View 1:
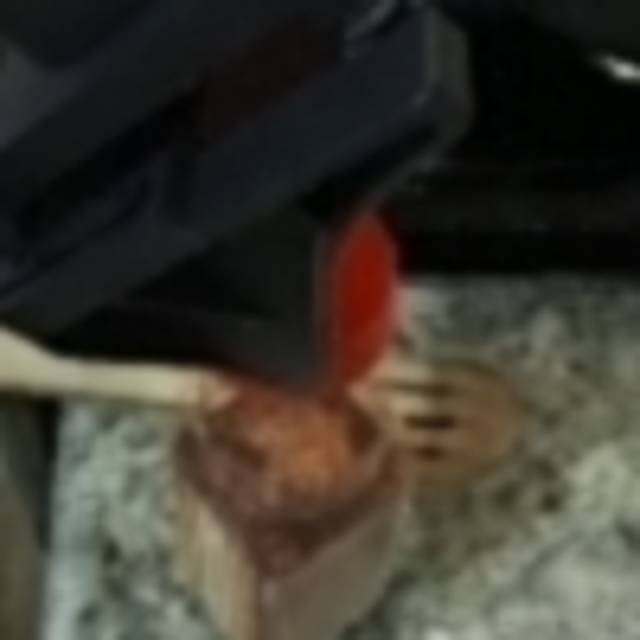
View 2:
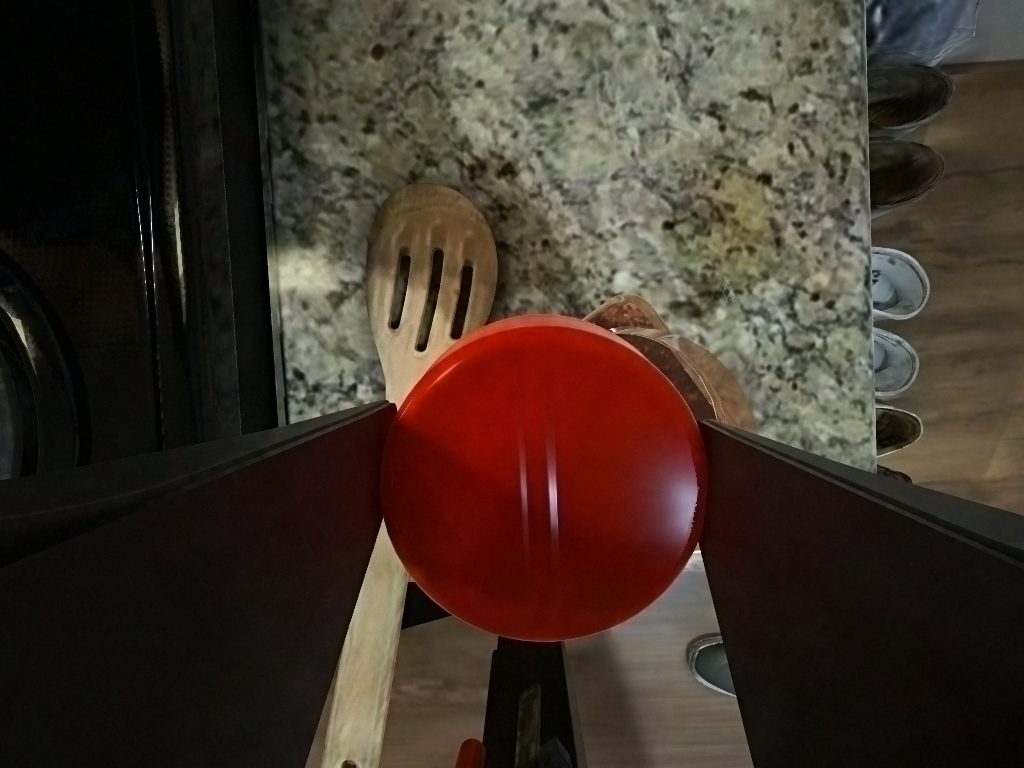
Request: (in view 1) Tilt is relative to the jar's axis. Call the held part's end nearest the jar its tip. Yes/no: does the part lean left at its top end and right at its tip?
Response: yes

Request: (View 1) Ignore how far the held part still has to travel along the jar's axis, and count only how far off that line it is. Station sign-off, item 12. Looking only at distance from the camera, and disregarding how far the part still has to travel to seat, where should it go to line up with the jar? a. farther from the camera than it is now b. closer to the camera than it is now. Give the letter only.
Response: b

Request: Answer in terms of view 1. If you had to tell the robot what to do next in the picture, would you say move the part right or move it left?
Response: I'd say move it right.

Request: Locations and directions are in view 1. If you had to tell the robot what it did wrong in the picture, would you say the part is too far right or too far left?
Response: I'd say it's too far left.

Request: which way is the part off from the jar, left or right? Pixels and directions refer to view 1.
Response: left
